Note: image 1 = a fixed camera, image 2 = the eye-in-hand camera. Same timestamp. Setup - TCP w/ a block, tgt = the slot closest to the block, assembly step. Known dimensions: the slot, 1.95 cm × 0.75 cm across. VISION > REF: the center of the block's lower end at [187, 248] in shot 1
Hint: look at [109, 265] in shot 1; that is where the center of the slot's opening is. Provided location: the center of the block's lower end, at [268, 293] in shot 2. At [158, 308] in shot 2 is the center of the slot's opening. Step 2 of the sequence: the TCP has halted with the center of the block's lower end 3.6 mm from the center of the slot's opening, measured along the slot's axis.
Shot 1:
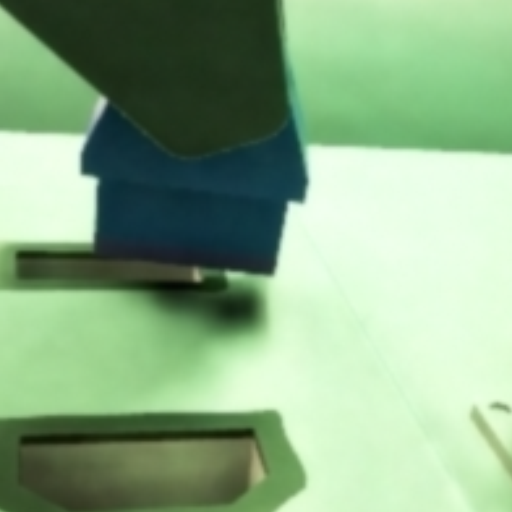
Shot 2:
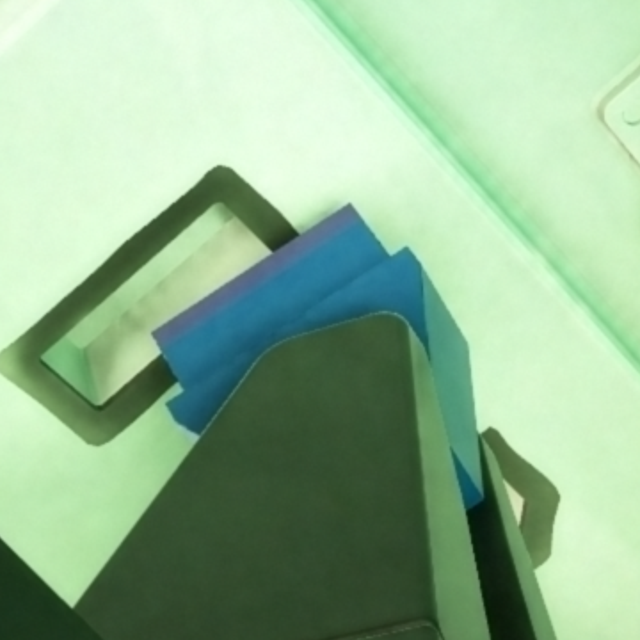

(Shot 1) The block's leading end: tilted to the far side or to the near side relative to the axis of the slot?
far side
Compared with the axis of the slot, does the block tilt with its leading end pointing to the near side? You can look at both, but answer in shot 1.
no
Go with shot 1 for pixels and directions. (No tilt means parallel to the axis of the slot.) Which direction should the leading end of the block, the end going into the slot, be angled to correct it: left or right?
right
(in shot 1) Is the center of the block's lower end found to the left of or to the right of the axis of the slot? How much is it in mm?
8.0 mm right
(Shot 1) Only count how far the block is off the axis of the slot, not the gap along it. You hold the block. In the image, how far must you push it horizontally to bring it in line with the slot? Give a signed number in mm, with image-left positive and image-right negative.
+8.0 mm
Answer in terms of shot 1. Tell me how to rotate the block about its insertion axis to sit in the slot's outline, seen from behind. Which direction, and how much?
Counterclockwise, 10 degrees
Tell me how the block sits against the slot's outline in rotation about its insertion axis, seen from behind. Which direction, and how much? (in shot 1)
Clockwise, 10 degrees
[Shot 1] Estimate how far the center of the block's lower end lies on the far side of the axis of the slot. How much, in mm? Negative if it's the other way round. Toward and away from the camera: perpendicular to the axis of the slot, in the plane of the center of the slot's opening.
-2.7
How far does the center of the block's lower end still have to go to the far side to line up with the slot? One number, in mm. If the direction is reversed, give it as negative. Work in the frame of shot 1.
2.7
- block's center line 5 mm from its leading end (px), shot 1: [191, 206]
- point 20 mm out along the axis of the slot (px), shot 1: [111, 73]
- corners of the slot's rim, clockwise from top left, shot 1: [14, 250], [195, 253], [205, 281], [13, 279]
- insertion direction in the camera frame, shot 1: [-0.11, 0.85, 0.52]
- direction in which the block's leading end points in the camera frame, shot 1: [-0.16, 0.74, 0.65]
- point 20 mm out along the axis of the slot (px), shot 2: [205, 440]
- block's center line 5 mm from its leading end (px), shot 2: [290, 329]
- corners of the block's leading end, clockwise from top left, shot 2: [150, 332], [349, 200], [384, 256], [190, 384]
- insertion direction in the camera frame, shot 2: [-0.25, -0.47, 0.85]
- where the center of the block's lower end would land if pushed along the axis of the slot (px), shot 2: [259, 273]
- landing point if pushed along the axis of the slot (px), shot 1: [185, 280]
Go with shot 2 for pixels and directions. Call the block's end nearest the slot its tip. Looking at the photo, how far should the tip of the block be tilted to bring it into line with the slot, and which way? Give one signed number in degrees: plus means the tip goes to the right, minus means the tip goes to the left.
5°
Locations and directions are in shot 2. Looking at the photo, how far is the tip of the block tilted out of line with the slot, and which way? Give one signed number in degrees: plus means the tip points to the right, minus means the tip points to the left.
-5°
